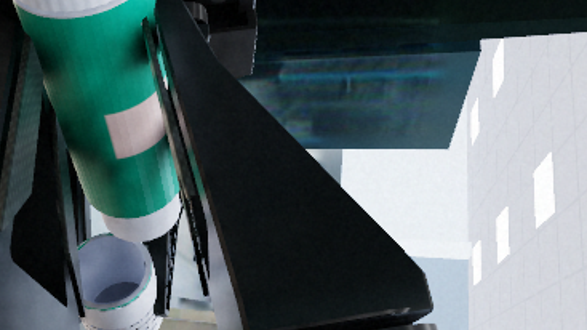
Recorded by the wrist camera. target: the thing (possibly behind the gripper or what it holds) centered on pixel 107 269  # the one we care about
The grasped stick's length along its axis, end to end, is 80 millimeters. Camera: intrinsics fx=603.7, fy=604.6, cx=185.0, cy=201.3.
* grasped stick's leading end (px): (141, 209)
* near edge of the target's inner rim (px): (116, 302)
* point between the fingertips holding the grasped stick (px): (94, 11)
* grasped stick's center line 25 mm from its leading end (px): (123, 141)
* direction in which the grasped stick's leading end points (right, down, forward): [0.10, 0.61, 0.79]
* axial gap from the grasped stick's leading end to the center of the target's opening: 20 mm
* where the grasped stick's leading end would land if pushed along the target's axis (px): (151, 249)
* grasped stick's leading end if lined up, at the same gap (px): (93, 229)
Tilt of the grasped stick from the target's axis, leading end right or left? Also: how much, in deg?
right, 1 degree
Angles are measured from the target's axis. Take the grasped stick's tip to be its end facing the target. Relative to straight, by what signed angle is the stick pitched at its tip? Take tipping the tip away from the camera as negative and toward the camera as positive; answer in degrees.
+2°
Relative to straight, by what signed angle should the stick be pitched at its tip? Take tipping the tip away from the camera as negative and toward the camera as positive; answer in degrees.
-2°
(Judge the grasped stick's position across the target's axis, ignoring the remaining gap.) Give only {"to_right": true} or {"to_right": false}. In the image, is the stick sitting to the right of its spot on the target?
{"to_right": true}
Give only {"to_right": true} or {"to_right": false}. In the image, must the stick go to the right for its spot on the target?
{"to_right": false}
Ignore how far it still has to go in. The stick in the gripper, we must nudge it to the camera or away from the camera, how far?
To the camera, 2 mm.
